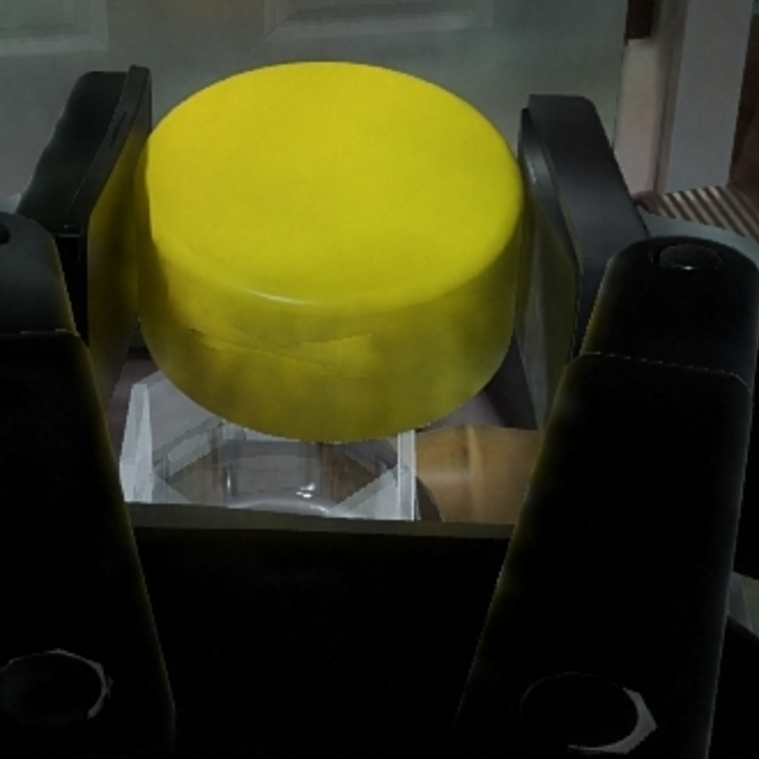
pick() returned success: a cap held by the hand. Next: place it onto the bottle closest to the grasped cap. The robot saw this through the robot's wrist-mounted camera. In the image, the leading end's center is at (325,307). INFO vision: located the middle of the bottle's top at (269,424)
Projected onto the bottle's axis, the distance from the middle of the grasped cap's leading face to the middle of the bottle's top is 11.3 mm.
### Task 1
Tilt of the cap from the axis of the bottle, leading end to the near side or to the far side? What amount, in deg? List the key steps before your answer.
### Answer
Leading end at (325,307)
10 mm back along its center line: (328,224)
If it were straight, that would be at (326,217)
The difference has a component of 6.5 px to the near side
At about 6.39 px/mm, that's 6.5 / 6.39 = 1.0 mm
Its back end leans asin(1.0 / 10) = 6° that way, so its leading end points to the far side
Answer: Far side, 6°

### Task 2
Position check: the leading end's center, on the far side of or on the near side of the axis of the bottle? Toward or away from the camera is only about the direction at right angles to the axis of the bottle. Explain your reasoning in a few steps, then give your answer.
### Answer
Leading end at (325,307), bottle at (269,424)
Gap along the axis ≈ 11.3 mm
Pushed straight on, it lands at (325,402)
Its miss has a component of 21.8 px to the far side
Scale that way ≈ 6.88 px/mm
Offset = 21.8 / 6.88 = 3.2 mm
Answer: Far side

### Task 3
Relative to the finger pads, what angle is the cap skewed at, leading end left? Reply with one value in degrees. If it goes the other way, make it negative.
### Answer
-1

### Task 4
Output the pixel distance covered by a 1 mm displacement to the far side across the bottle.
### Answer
7.0

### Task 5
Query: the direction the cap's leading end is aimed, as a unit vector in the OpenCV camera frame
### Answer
[-0.01, 0.78, 0.63]

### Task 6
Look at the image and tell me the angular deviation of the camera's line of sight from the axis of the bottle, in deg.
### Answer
50°

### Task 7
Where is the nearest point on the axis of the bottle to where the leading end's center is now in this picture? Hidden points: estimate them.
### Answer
(268,328)
